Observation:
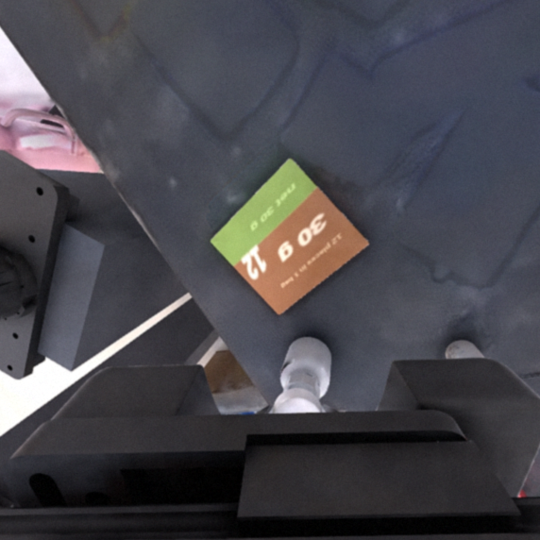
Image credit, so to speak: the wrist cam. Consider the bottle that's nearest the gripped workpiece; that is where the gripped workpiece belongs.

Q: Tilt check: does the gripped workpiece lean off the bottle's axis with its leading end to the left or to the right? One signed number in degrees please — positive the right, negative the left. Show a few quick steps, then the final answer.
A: Leading end at [297, 410]
10 mm back along its center line: [297, 422]
If it were straight, that would be at [294, 425]
The difference has a component of 2.5 px to the right
At about 1.97 px/mm, that's 2.5 / 1.97 = 1.3 mm
Its back end leans asin(1.3 / 10) = 7° that way, so its leading end points to the left
Answer: -7
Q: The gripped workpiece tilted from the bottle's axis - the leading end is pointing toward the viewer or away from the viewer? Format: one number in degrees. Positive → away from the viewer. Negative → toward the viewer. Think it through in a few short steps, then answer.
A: Leading end at [297, 410]
10 mm back along its center line: [297, 422]
If it were straight, that would be at [294, 425]
The difference has a component of 3.8 px toward the viewer
At about 1.53 px/mm, that's 3.8 / 1.53 = 2.5 mm
Its back end leans asin(2.5 / 10) = 14° that way, so its leading end points away from the viewer
Answer: +14
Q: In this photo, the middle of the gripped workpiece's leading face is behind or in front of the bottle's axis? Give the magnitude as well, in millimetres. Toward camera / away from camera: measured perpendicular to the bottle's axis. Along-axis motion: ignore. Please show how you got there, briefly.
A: Leading end at [297, 410], bottle at [300, 396]
Gap along the axis ≈ 11.6 mm
Pushed straight on, it lands at [300, 395]
Its miss has a component of 0.6 px toward the viewer
Scale that way ≈ 1.39 px/mm
Offset = 0.6 / 1.39 = 0.4 mm
Answer: 0.4 mm in front
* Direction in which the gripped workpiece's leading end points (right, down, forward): [0.02, -0.04, 1.00]
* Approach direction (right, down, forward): [0.18, -0.26, 0.95]
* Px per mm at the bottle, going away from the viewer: 1.4
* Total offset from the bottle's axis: 0.6 mm
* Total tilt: 16°
